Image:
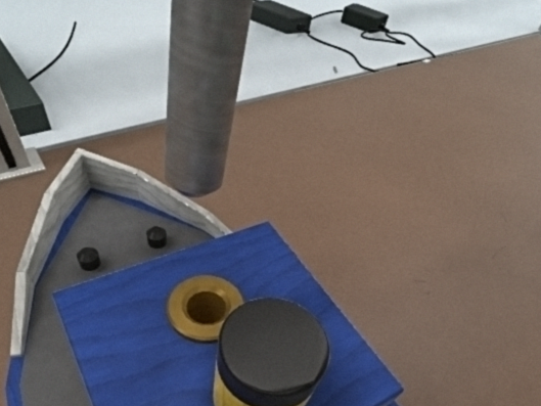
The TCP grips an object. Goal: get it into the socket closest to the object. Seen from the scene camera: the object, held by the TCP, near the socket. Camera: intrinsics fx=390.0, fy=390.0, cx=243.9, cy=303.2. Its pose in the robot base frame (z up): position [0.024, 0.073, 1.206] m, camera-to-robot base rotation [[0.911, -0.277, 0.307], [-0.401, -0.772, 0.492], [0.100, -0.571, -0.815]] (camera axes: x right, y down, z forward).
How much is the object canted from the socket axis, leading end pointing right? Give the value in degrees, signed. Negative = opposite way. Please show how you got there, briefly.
Leading end at (192, 188)
10 mm back along its center line: (200, 116)
If it were straight, that would be at (191, 120)
The difference has a component of 8.1 px right
At about 8.39 px/mm, that's 8.1 / 8.39 = 1.0 mm
Its back end leans asin(1.0 / 10) = 6° that way, so its leading end points left
So: -6
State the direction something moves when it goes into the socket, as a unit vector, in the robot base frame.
[0.00, 0.00, -1.00]
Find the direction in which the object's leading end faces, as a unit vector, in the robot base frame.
[-0.13, -0.07, -0.99]
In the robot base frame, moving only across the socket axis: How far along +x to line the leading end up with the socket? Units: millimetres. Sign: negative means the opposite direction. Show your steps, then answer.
Move right ≈ 2.6 mm, along [0.94, -0.35, 0.00]
Move to the far side ≈ 3.1 mm, along [0.35, 0.94, 0.00]
x: 2.6 × 0.94 + 3.1 × 0.35 = 3.5 mm
So: 3.5
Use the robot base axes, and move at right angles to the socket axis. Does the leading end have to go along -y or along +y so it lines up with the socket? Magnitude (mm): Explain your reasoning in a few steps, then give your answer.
Move right ≈ 2.6 mm, along [0.94, -0.35, 0.00]
Move to the far side ≈ 3.1 mm, along [0.35, 0.94, 0.00]
y: 2.6 × -0.35 + 3.1 × 0.94 = 2.0 mm
So: 2.0 mm +y
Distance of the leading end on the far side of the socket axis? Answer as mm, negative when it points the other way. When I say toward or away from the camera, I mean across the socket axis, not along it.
-3.1
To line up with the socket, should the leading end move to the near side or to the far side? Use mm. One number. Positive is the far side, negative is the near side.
3.1
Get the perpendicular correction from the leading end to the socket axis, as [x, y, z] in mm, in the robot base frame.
[3.6, 2.0, 0.0]
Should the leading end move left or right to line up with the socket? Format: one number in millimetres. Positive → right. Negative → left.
2.6
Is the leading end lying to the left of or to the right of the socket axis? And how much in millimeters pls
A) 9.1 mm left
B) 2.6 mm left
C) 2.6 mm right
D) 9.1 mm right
B
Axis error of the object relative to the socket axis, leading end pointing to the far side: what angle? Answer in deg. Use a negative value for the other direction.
-6
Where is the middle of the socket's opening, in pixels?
(206, 304)
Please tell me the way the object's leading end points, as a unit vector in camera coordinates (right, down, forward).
[-0.19, 0.65, 0.73]
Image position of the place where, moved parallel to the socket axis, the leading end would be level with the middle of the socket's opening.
(193, 316)
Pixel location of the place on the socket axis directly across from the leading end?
(211, 175)
